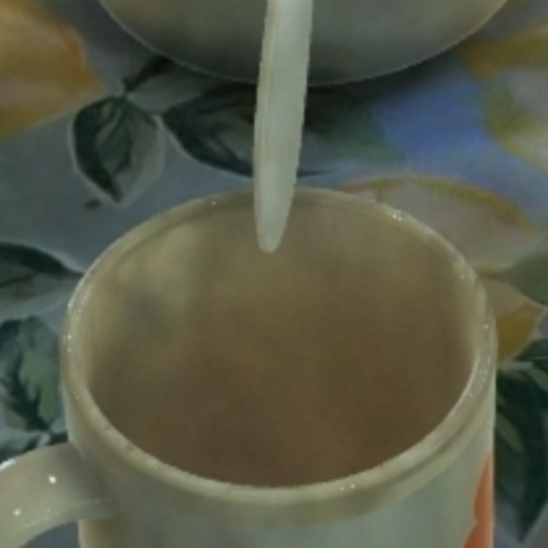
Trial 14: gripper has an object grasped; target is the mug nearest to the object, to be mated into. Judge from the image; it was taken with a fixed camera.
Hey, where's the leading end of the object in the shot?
(268, 251)
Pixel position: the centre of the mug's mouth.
(278, 336)
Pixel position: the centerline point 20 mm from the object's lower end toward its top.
(277, 156)
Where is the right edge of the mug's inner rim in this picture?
(478, 326)
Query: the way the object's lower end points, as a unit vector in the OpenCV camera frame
[-0.09, 0.94, 0.32]
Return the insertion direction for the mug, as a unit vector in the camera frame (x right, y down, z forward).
[0.01, 0.81, 0.59]
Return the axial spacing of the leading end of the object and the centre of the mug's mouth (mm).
9.7
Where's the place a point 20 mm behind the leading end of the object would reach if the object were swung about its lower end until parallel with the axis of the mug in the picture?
(265, 174)
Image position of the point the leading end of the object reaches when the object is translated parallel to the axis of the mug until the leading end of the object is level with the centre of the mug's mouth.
(270, 288)
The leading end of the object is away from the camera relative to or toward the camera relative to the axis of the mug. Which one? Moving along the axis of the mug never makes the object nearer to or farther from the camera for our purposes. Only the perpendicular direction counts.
Away
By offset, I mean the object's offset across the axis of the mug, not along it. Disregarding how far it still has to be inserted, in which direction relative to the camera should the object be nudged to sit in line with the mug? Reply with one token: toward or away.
toward
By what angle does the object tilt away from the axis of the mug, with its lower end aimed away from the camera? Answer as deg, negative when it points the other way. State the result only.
-17
